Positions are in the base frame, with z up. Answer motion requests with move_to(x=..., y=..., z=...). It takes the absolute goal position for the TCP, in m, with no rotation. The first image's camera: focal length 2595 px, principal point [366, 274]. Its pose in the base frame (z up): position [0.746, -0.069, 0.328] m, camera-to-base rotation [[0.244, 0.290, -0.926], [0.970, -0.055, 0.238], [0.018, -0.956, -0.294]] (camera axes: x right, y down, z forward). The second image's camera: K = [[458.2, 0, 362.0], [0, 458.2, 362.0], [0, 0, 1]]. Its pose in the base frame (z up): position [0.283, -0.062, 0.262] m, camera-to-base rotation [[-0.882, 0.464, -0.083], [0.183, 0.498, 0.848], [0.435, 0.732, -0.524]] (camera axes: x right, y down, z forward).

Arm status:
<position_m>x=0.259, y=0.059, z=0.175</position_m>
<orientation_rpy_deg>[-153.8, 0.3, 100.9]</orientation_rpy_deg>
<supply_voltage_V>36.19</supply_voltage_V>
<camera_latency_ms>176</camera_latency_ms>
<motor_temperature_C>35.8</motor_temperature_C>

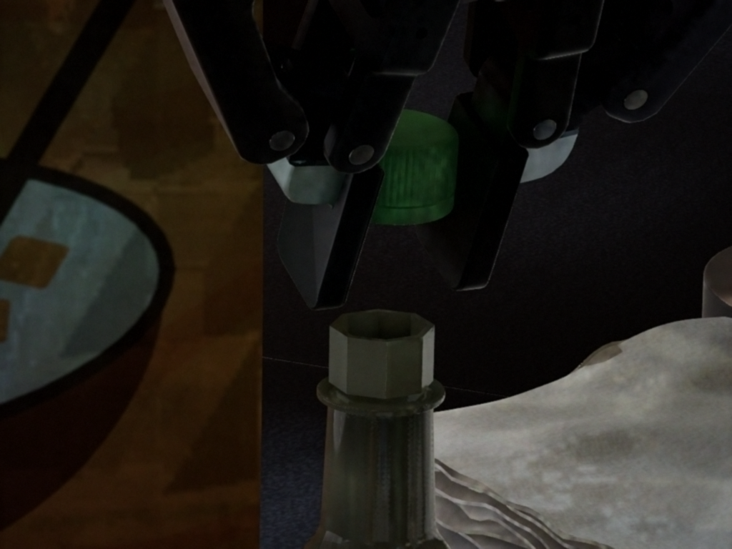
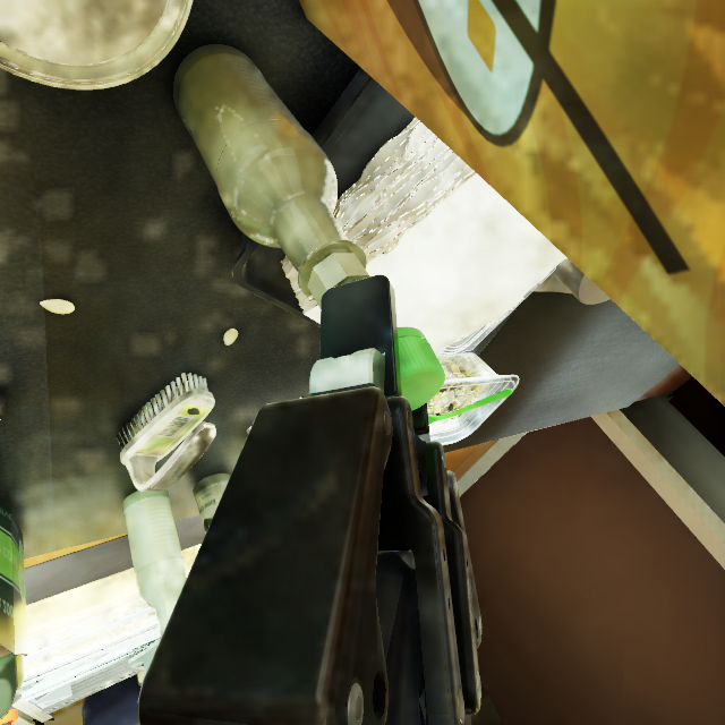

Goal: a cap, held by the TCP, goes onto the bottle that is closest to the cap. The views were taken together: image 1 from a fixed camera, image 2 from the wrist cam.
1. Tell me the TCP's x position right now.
0.259 m

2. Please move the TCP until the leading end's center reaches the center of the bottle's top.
move_to(x=0.259, y=0.058, z=0.149)
